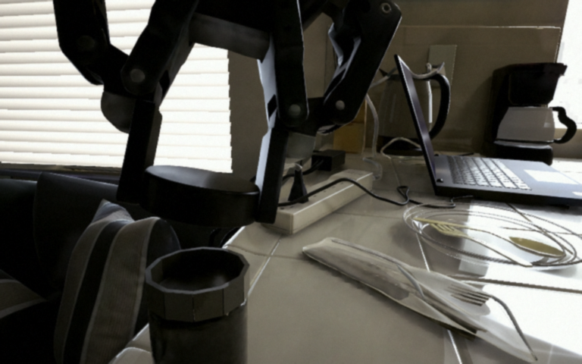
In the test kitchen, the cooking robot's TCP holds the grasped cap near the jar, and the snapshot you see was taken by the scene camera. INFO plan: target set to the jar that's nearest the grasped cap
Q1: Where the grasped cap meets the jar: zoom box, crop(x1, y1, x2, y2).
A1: crop(90, 110, 300, 320)
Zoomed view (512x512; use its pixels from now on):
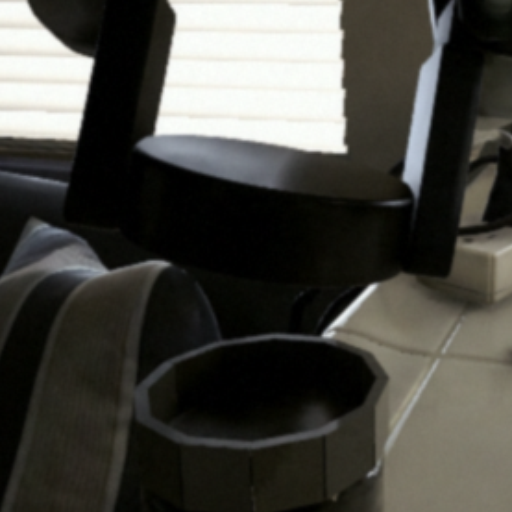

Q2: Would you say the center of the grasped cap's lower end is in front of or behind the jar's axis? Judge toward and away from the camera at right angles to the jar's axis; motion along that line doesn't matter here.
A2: Behind

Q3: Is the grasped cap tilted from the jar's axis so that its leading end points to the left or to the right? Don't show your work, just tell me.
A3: Left

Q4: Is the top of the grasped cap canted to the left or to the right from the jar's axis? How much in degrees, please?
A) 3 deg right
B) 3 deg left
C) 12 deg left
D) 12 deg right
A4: D

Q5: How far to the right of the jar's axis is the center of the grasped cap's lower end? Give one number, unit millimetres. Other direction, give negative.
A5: +1

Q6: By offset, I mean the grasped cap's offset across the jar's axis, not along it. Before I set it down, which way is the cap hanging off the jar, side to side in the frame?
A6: Right

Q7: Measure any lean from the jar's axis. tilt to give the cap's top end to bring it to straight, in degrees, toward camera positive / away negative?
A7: +3°
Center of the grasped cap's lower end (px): (266, 242)
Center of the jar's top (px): (264, 382)
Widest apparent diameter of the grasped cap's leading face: 288 px
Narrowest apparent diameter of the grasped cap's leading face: 72 px
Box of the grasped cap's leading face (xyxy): [117, 205, 402, 288]
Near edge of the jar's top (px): (266, 447)
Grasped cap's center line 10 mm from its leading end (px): (277, 182)
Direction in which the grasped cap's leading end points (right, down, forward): [-0.21, 0.97, 0.13]
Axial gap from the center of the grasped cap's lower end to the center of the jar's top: 21 mm
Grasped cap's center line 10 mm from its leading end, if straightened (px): (264, 182)
